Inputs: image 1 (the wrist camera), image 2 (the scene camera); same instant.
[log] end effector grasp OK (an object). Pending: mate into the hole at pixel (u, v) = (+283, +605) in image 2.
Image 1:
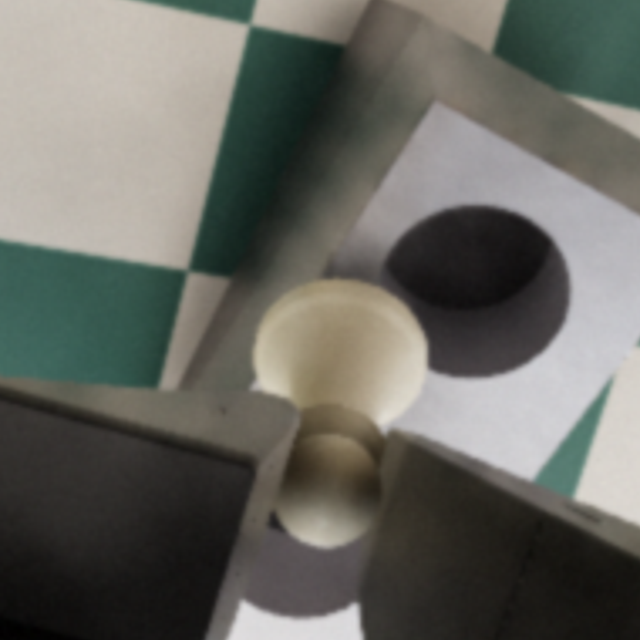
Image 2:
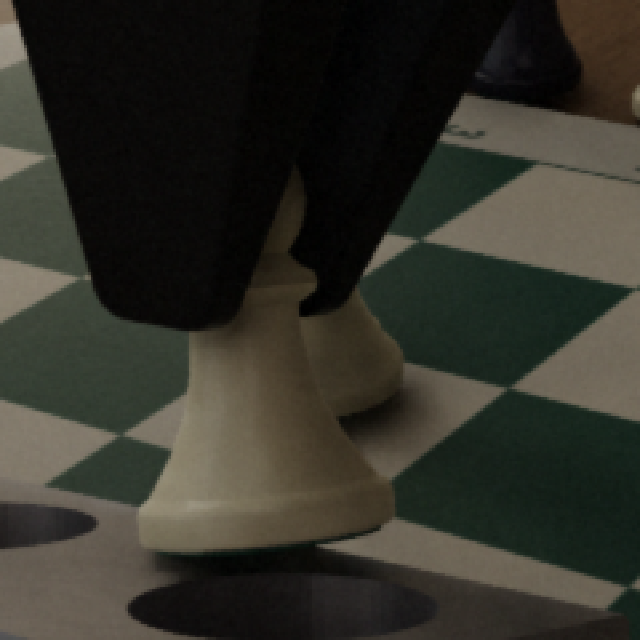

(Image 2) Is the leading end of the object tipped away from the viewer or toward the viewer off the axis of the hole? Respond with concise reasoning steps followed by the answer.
If it were straight, the object would be seen about 79° from end-on
It's seen about 83° from end-on
Its tail end leans 83 - 79 = 4° away from the viewer, so its leading end points toward the viewer
=> Toward
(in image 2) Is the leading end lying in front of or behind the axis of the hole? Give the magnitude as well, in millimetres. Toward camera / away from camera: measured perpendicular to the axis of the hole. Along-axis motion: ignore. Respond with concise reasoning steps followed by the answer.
Image 2: leading end at [269, 538], hole at [283, 605]
Image 1: leading end at [341, 347], hole at [473, 294]
Let g be the gap along the axis, d the offset away from image 2's camera, and s the offset to the right in image 2
s ≈ -1.1 mm
In image 2 it looks 5.4 mm out along the axis: 0.98 g + 0.22 d = 5.4
In image 1 it looks -16.4 mm across the axis (right is positive): -0.98 d - 0.17 s = -16.4
Solving: g = 1.7 mm, d = 16.9 mm
=> Behind, 16.9 mm
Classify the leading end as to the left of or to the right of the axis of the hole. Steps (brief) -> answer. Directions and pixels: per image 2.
Leading end at [269, 538], hole at [283, 605]
Gap along the axis ≈ 1.7 mm
Pushed straight in, it lands at [269, 559]
Its miss has a component of 13.9 px to the left
Scale that way ≈ 13.13 px/mm
Offset = 13.9 / 13.13 = 1.1 mm
=> Left
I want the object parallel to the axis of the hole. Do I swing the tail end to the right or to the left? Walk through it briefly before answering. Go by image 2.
Leading end at [269, 538]
10 mm back along its center line: [255, 413]
If it were straight, that would be at [268, 413]
The difference has a component of 13.9 px to the left
At about 12.66 px/mm, that's 13.9 / 12.66 = 1.1 mm
Its tail end leans asin(1.1 / 10) = 6° that way, so its leading end points to the right
=> Right
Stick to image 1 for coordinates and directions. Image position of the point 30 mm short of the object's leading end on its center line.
[324, 510]
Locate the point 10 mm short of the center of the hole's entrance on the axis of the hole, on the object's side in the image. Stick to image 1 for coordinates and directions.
[478, 331]
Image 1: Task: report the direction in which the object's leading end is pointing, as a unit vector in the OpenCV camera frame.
[0.13, -0.51, 0.85]
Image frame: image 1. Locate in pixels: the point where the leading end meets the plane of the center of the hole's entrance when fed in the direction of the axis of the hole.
[341, 341]
